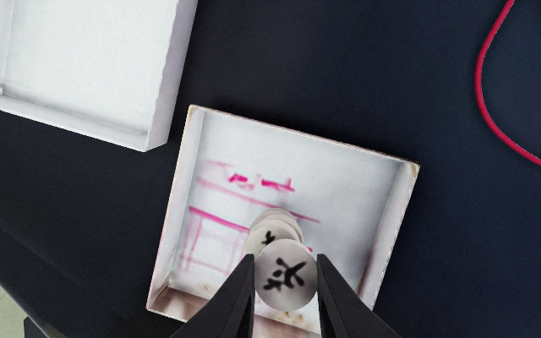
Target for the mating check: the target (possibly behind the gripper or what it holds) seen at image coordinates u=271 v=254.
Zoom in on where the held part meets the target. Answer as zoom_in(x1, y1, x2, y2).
zoom_in(210, 178, 370, 338)
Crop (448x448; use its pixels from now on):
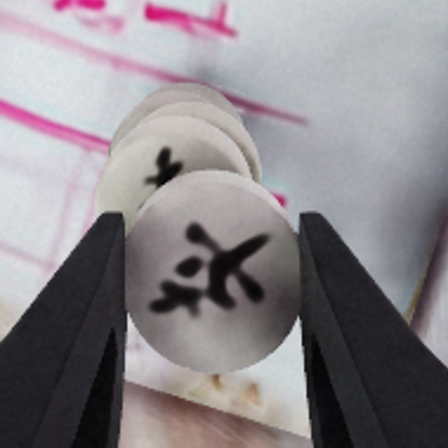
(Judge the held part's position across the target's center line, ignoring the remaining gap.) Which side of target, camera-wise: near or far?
Far.
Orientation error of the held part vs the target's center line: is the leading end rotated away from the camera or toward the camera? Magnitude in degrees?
away, 10 degrees
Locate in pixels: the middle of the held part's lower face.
(212, 255)
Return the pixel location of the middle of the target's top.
(172, 212)
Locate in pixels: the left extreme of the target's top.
(93, 197)
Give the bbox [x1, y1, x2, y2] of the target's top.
[93, 133, 253, 288]
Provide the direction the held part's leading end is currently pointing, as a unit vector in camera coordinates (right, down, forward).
[0.06, 0.08, 0.99]
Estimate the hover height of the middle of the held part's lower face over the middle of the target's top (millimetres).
5.7 mm
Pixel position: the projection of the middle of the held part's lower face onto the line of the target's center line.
(168, 228)
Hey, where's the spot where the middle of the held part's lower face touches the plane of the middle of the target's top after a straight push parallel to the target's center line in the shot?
(214, 238)
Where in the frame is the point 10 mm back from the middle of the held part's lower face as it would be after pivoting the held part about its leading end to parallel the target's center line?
(209, 289)
